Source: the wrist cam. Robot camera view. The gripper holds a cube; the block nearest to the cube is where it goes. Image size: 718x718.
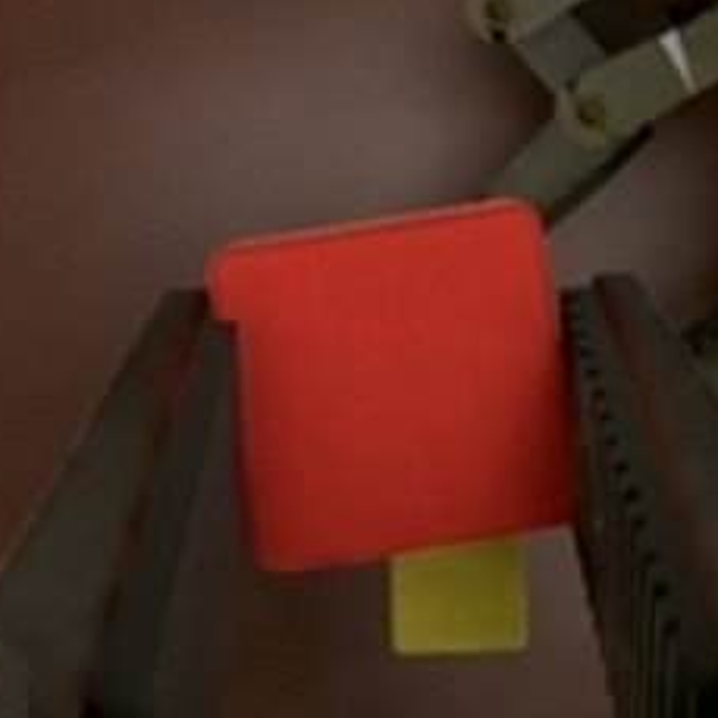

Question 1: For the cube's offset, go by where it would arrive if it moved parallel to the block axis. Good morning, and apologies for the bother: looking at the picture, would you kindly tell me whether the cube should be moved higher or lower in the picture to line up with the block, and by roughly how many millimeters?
Lower, by 14.9 mm
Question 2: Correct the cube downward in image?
Yes
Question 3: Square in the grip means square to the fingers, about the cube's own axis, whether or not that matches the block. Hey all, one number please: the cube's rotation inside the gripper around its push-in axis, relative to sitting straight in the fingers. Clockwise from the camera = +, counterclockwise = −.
-7°
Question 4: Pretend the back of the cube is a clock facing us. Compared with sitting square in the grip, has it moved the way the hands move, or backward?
It has moved backward, 7°.
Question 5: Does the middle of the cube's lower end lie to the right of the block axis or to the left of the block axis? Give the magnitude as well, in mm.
left, 5.8 mm
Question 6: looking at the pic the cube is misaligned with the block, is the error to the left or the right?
to the left
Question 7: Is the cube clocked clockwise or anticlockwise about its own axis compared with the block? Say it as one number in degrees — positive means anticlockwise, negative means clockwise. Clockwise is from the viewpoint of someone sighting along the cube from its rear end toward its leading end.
7
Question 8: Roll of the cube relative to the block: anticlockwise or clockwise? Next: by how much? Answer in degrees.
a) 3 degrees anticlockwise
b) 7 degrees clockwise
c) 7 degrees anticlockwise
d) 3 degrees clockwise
c
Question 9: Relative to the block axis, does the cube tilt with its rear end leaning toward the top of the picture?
no
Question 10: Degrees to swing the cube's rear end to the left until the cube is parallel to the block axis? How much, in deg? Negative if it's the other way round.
1
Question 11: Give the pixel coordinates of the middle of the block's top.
(456, 518)
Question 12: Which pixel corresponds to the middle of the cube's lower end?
(397, 370)
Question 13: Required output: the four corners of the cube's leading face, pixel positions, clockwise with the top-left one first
(221, 244), (523, 195), (571, 491), (271, 539)
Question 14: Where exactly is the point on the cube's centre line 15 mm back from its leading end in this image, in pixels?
(396, 391)
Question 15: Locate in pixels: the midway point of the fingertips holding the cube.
(404, 396)
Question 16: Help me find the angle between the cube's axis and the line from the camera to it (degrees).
7 degrees
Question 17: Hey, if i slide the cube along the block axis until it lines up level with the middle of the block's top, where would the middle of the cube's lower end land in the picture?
(397, 369)
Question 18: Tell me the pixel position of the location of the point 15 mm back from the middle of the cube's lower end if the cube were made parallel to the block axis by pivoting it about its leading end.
(394, 381)
